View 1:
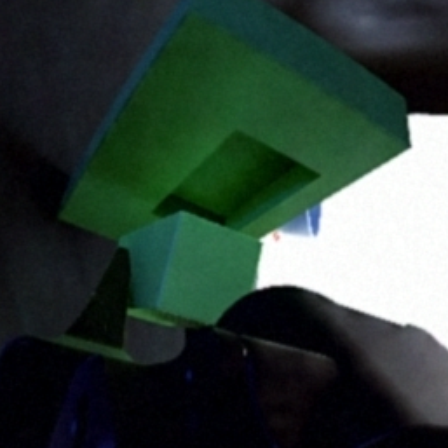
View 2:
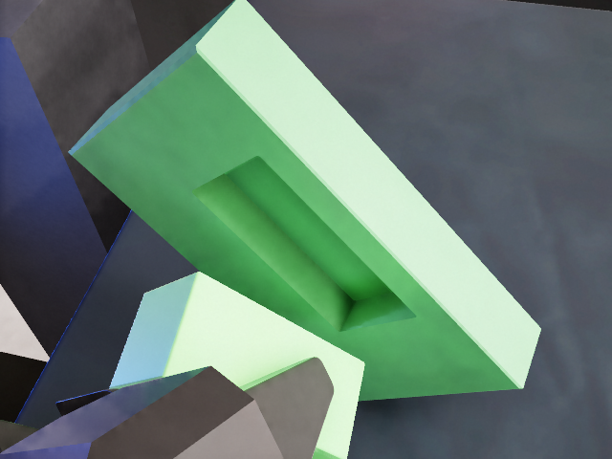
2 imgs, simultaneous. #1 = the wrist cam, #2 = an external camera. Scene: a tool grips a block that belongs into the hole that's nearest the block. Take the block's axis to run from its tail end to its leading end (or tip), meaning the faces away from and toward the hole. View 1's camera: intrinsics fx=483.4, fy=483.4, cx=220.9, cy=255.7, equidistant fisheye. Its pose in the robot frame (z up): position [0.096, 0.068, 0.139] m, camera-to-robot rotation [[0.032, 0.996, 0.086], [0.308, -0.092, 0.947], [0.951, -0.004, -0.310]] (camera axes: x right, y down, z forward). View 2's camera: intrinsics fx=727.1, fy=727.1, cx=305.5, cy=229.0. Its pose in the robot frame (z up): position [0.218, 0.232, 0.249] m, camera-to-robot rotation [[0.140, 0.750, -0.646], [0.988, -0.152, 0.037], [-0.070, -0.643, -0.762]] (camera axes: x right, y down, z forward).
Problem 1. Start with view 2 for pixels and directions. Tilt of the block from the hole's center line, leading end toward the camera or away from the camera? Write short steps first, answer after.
If it were straight, the block would be seen about 64° from end-on
It's seen about 69° from end-on
Its tail end leans 69 - 64 = 5° away from the camera, so its leading end points toward the camera
So: Toward
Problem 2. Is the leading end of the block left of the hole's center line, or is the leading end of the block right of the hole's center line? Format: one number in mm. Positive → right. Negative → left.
-0.7
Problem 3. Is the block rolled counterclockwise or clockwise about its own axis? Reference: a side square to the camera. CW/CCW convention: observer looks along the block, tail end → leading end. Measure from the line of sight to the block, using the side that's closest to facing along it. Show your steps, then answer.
Across its leading end, its midline runs from x=169, y=281 to x=333, y=368
Square to the camera, that would run from x=154, y=300 to x=359, y=355
So it's rolled about 32° clockwise
So: Clockwise
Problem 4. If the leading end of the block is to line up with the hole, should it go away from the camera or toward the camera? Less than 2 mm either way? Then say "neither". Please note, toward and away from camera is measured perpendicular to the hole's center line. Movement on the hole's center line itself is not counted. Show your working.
View 2: leading end at x=257, y=327, hole at x=303, y=253
View 1: leading end at x=182, y=238, hole at x=227, y=195
Let g be the gap along the axis, d the offset away from view 2's camera, and s the offset to the right in view 2
s ≈ -0.7 mm
In view 2 it looks 24.6 mm out along the axis: 0.84 g + 0.54 d = 24.6
In view 1 it looks -12.7 mm across the axis (right is positive): -1.0 d - 0.02 s = -12.7
Solving: g = 21.1 mm, d = 12.7 mm
So: Toward
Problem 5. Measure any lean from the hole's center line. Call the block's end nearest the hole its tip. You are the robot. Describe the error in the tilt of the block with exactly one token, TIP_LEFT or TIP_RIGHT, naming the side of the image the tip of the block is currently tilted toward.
TIP_LEFT
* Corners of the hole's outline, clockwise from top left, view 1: x=150, y=213, x=236, y=129, x=322, y=175, x=221, y=242
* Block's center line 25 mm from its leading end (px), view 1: x=164, y=308
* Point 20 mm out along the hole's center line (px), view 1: x=219, y=242
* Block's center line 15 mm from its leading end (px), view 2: x=243, y=378
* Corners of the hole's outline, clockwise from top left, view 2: x=190, y=191, x=258, y=154, x=417, y=317, x=338, y=332
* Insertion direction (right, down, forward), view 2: [0.42, -0.71, 0.56]
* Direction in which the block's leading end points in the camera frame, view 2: [0.22, -0.84, 0.49]
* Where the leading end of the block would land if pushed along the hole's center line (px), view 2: x=289, y=272
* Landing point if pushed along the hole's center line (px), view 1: x=193, y=188
